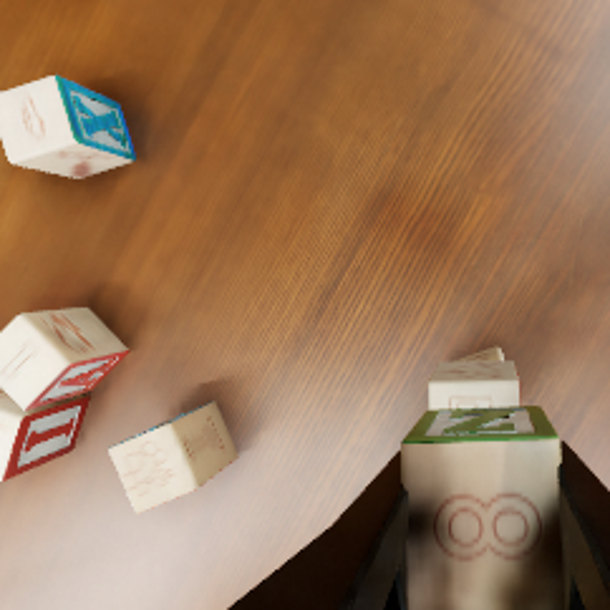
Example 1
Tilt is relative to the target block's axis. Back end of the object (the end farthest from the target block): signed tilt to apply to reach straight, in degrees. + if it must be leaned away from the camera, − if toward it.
8°
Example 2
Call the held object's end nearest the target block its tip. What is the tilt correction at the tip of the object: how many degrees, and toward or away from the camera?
8° toward the camera
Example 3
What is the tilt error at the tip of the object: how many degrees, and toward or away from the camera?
8° away from the camera
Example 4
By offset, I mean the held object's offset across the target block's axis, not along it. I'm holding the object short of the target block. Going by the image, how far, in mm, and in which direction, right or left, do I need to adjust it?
3.7 mm, left
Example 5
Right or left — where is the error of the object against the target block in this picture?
Right
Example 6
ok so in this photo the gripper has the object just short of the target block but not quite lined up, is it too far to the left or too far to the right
too far to the right
